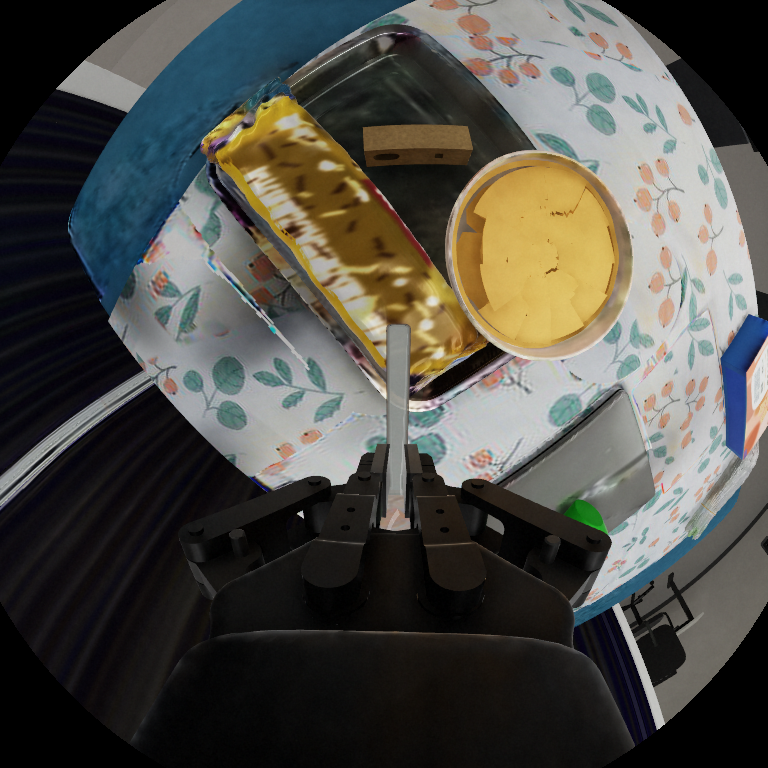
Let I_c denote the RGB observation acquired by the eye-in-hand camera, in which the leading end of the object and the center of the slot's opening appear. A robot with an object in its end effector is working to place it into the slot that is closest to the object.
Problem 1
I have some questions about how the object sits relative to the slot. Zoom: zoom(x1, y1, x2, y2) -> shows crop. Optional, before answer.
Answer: zoom(220, 60, 590, 430)
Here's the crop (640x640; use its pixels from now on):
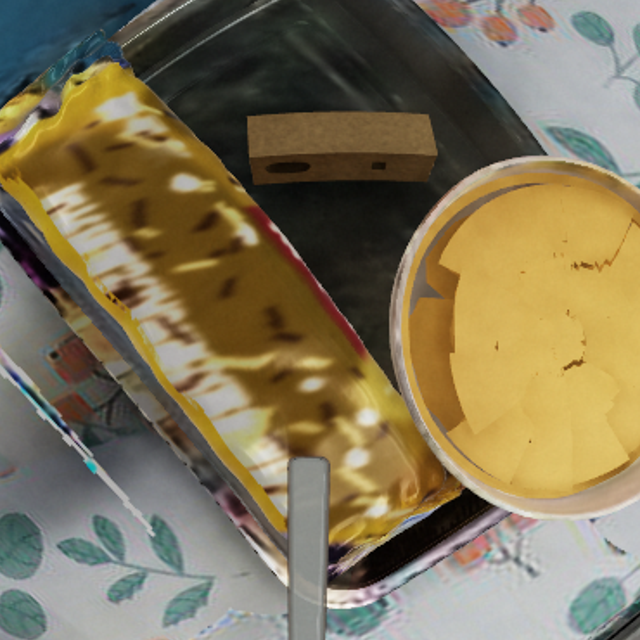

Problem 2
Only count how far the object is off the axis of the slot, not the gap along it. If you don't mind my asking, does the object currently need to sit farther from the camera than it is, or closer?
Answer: farther

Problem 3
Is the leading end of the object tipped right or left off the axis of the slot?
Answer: Right

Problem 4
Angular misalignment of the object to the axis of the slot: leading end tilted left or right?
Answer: Right

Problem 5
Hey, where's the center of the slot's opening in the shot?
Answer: (287, 167)

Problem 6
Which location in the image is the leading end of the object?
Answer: (308, 456)

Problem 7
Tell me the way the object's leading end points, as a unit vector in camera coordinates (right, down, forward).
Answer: [0.01, -1.00, -0.10]

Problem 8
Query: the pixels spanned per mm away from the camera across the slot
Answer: 1.6

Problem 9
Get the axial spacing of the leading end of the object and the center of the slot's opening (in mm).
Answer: 100.6 mm

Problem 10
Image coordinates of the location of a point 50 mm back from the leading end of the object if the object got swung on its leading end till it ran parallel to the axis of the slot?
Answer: (318, 630)

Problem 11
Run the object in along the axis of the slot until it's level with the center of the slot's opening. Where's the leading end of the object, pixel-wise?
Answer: (287, 158)
